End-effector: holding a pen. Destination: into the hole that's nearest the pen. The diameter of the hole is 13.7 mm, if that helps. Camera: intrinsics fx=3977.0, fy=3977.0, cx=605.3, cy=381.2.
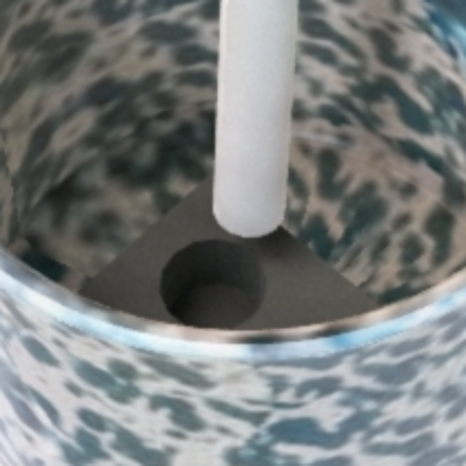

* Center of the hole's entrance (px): (213, 284)
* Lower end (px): (248, 218)
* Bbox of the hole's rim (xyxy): [159, 239, 266, 331]
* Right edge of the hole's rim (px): (267, 282)
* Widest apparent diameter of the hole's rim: 107 px
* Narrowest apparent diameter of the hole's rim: 91 px
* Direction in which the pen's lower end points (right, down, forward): [-0.10, 0.57, 0.81]
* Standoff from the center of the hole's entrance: 0.51 cm
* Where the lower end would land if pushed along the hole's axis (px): (249, 238)
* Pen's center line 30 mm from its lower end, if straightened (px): (244, 88)
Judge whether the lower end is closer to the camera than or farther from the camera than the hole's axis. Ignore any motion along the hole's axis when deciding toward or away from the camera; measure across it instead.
Farther
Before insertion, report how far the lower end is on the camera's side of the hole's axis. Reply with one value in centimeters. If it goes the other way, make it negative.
-0.66
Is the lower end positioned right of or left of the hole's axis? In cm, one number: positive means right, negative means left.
+0.49
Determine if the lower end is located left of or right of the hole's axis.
Right
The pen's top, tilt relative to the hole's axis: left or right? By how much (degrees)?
Right, 3 degrees
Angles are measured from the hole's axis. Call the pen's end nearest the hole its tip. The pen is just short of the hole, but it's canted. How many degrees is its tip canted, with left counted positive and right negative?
+3°
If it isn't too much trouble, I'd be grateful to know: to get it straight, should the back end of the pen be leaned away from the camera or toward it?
Toward
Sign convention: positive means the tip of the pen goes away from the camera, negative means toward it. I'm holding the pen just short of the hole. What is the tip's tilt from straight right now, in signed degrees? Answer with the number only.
-6
